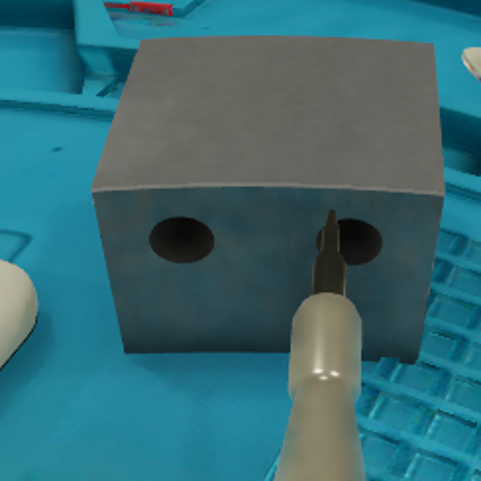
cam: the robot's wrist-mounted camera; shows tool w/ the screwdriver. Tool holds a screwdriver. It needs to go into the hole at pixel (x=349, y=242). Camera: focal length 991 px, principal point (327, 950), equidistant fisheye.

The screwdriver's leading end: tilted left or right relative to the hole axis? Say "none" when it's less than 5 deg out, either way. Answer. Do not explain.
none
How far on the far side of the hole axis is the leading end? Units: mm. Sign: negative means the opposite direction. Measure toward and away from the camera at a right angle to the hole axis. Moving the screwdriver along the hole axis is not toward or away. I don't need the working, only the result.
-7.7
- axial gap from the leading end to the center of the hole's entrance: 3.0 mm
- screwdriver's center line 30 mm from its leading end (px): (324, 390)
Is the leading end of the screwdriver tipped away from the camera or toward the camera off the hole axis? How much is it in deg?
toward, 3 deg
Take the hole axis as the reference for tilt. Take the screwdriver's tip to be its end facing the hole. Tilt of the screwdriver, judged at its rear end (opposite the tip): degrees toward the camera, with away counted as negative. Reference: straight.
-3°
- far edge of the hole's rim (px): (347, 265)
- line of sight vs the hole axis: 40 deg
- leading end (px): (332, 211)
